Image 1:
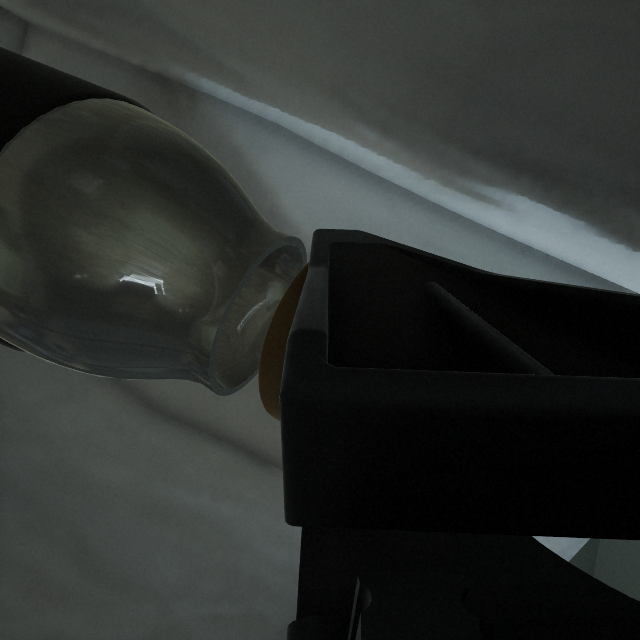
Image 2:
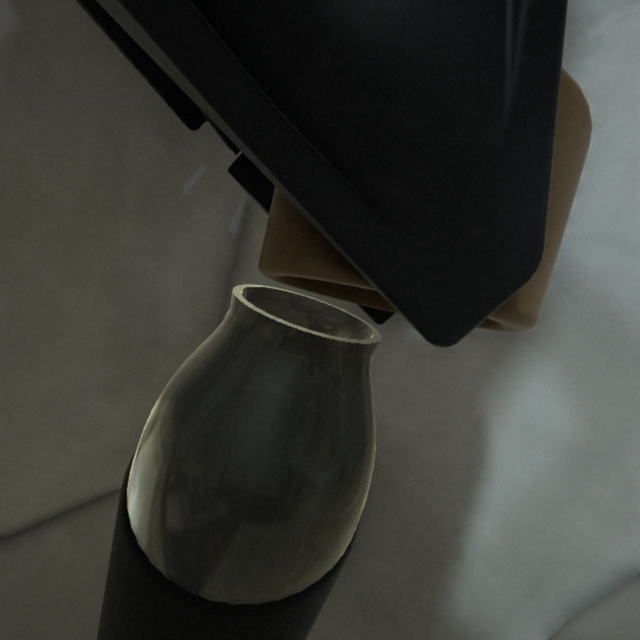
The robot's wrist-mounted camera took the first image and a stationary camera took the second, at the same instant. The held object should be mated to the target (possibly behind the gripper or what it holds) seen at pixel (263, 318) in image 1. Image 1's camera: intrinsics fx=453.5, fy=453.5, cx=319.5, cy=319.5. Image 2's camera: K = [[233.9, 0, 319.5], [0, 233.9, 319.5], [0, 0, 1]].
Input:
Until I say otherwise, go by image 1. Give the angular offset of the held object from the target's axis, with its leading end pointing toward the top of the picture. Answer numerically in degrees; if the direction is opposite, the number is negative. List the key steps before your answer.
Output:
Leading end at (317, 332)
10 mm back along its center line: (348, 346)
If it were straight, that would be at (350, 348)
The difference has a component of 1.3 px toward the top of the picture
At about 3.78 px/mm, that's 1.3 / 3.78 = 0.3 mm
Its rear end leans asin(0.3 / 10) = 2° that way, so its leading end points toward the bottom of the picture
Answer: -2
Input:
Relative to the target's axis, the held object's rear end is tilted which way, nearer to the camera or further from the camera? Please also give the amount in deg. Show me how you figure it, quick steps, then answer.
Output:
Leading end at (317, 332)
10 mm back along its center line: (348, 346)
If it were straight, that would be at (350, 348)
The difference has a component of 1.3 px nearer to the camera
At about 0.62 px/mm, that's 1.3 / 0.62 = 2.1 mm
Its rear end leans asin(2.1 / 10) = 12° that way, so its leading end points further from the camera
Answer: Nearer, 12°
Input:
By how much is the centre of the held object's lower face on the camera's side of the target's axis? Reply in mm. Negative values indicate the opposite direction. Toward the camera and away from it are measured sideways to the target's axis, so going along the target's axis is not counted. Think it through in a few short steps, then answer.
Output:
Image 1: leading end at (317, 332), target at (263, 318)
Image 2: leading end at (377, 303), target at (310, 309)
Let g be the gap along the axis, d the offset away from image 1's camera, and s the offset downward in image 1
s ≈ -3.0 mm
In image 1 it looks 14.7 mm out along the axis: 0.94 g + 0.35 d + 0.01 s = 14.7
In image 2 it looks 13.2 mm across the axis (right is positive): 0.58 d - 0.82 s = 13.2
Solving: g = 8.8 mm, d = 18.5 mm
Answer: -18.5
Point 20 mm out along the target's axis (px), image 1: (337, 356)
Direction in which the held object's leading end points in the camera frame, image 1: [-0.82, -0.36, 0.44]
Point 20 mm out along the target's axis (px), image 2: (334, 236)
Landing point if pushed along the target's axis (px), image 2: (362, 340)
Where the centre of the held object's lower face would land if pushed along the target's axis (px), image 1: (290, 318)
